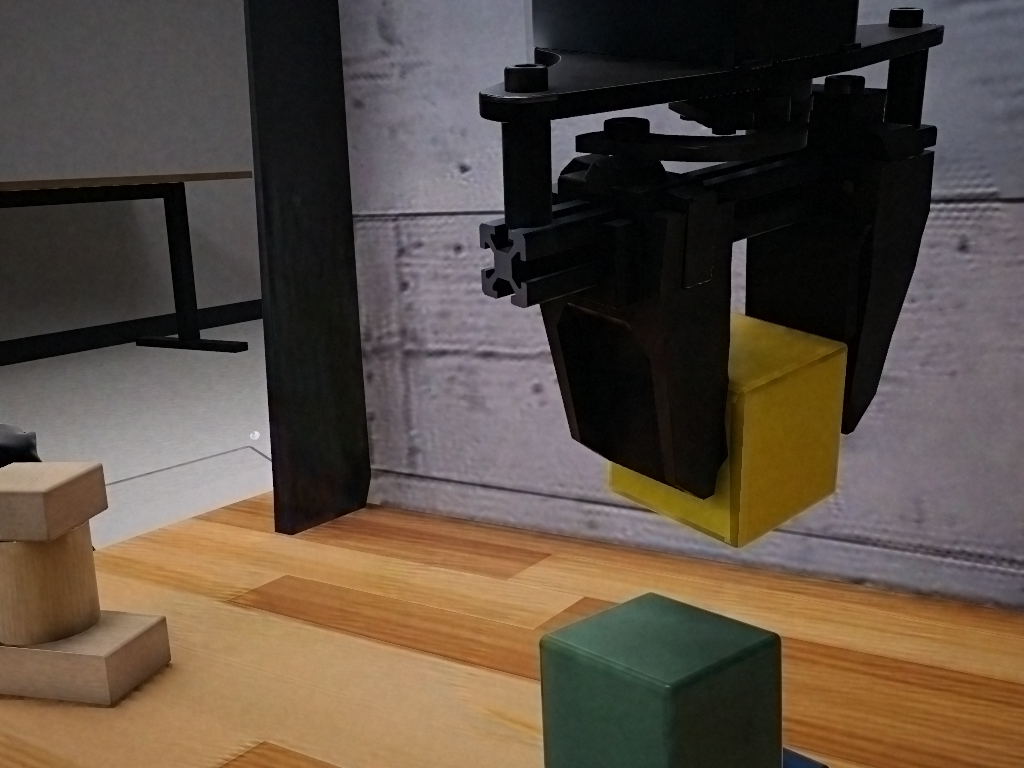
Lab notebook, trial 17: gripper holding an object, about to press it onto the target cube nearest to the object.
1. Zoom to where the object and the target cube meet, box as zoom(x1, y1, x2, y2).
zoom(360, 138, 990, 768)
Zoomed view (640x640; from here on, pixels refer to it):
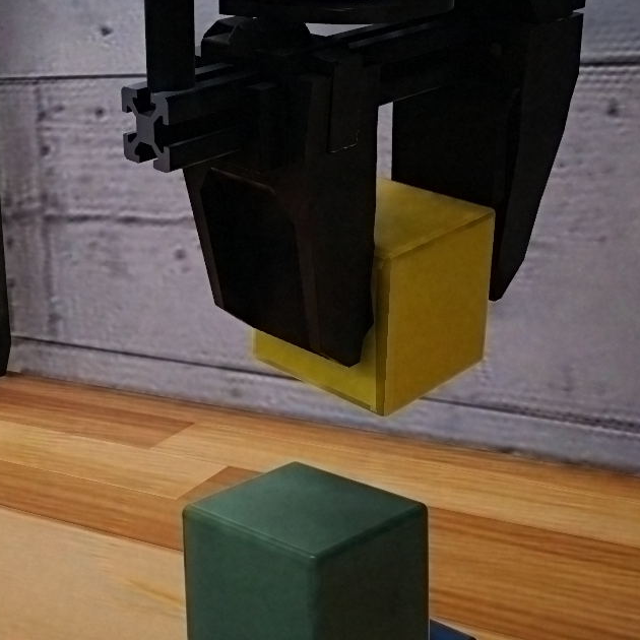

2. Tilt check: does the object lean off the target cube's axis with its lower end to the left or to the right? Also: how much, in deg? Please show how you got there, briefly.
Lower end at (366, 360)
10 mm back along its center line: (368, 310)
If it were straight, that would be at (365, 306)
The difference has a component of 2.6 px to the right
At about 5.81 px/mm, that's 2.6 / 5.81 = 0.4 mm
Its tail end leans asin(0.4 / 10) = 2° that way, so its lower end points to the left
=> 2° left

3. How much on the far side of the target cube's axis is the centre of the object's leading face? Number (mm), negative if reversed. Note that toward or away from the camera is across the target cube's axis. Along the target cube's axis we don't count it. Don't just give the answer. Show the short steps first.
Lower end at (366, 360), target cube at (303, 502)
Gap along the axis ≈ 19.2 mm
Pushed straight on, it lands at (368, 463)
Its miss has a component of 39.8 px further from the camera
Scale that way ≈ 2.22 px/mm
Offset = 39.8 / 2.22 = 17.9 mm
=> 17.9

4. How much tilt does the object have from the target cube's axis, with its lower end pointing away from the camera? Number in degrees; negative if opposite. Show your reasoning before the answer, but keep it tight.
Lower end at (366, 360)
10 mm back along its center line: (368, 310)
If it were straight, that would be at (365, 306)
The difference has a component of 2.8 px nearer to the camera
At about 1.39 px/mm, that's 2.8 / 1.39 = 2.0 mm
Its tail end leans asin(2.0 / 10) = 12° that way, so its lower end points further from the camera
=> 12
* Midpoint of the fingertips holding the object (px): (378, 303)
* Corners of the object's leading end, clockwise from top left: (246, 361), (353, 308), (488, 360), (382, 423)
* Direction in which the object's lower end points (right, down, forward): [0.04, 0.92, 0.39]
